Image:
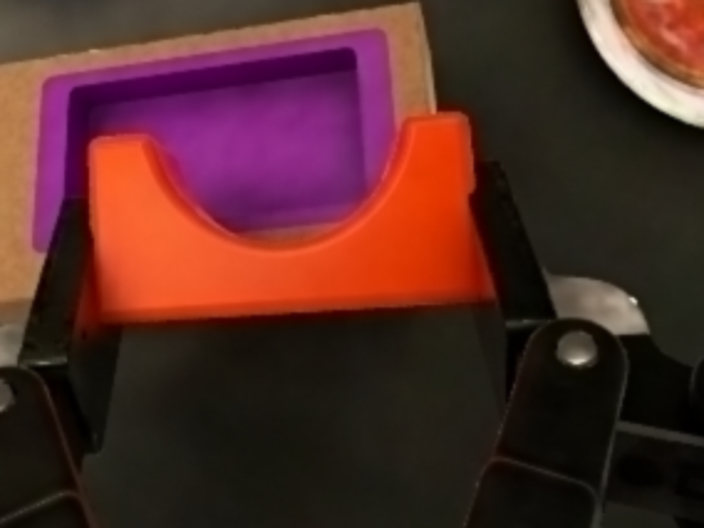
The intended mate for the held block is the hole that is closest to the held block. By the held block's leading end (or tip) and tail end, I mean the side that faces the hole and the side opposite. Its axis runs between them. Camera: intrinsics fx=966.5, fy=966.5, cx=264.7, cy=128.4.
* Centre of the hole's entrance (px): (208, 140)
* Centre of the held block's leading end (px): (288, 226)
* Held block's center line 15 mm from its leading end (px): (285, 221)
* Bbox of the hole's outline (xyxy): [61, 46, 367, 235]
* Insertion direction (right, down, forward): [0.25, 0.37, 0.90]
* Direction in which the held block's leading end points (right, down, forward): [0.06, 0.15, 0.99]
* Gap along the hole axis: 0.0145 m
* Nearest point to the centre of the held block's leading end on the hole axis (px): (186, 114)
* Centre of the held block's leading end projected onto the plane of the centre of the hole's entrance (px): (305, 246)
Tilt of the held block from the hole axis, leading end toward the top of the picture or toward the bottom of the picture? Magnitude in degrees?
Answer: 13 degrees up
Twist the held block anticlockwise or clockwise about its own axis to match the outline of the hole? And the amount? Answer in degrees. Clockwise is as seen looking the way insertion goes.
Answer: 1 degree anticlockwise
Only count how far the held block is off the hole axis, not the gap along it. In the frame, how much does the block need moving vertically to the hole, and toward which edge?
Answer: 24.7 mm, toward the top edge
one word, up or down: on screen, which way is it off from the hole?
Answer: down
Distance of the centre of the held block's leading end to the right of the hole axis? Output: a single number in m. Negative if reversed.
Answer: 0.0208
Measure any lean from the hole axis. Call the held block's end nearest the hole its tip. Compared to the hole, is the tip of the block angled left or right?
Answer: Left.
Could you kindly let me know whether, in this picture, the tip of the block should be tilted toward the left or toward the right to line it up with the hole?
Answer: The tip should be tilted toward the right.
